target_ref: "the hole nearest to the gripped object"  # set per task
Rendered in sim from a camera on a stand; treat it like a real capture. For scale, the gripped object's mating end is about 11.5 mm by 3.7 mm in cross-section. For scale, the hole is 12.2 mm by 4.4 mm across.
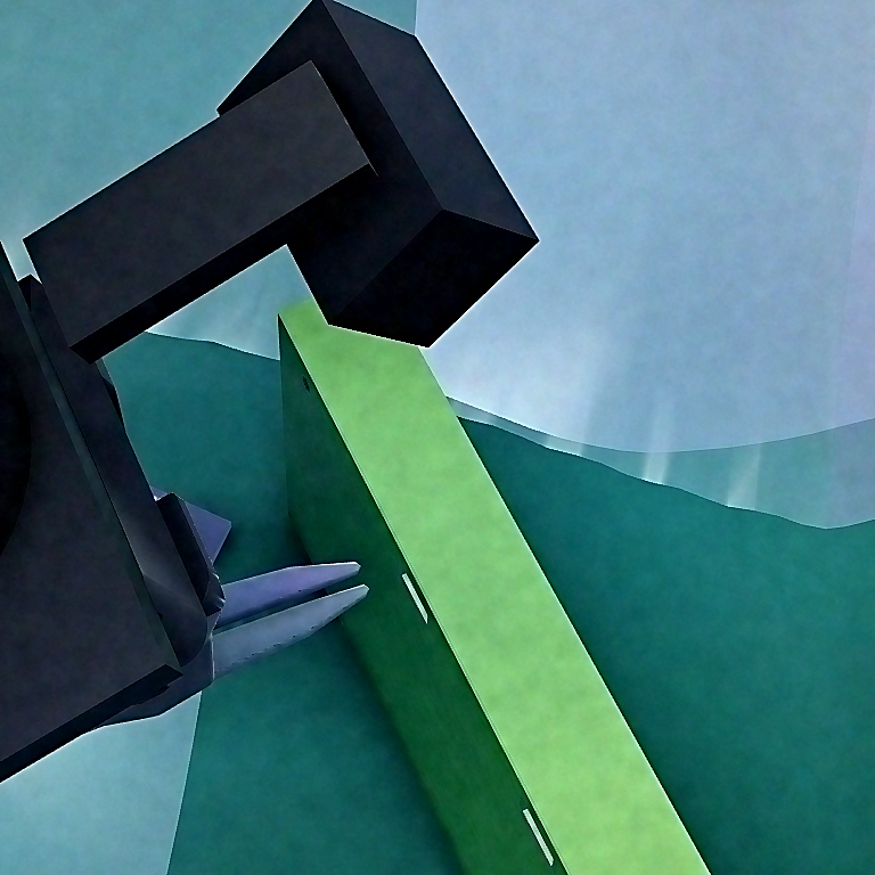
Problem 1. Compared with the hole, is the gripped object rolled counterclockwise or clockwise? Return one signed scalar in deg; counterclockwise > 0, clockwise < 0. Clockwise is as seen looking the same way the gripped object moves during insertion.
-1
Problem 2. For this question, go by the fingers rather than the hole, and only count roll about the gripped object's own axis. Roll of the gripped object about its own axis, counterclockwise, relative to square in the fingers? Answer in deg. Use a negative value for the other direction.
-1
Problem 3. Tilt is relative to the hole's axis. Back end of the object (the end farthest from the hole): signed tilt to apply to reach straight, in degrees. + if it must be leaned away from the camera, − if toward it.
4°
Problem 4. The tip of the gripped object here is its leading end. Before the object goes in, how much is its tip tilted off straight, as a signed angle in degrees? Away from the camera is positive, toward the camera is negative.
+4°
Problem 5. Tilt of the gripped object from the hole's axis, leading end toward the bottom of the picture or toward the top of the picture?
down
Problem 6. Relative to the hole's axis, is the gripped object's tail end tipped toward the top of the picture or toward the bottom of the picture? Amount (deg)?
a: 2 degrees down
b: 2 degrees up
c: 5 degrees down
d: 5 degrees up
b
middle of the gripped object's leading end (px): (365, 576)
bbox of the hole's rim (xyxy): [401, 565, 427, 624]
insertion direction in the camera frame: [0.90, -0.35, 0.25]
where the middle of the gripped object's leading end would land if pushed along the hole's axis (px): (400, 562)
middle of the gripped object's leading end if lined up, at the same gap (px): (379, 609)
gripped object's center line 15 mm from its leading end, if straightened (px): (298, 604)
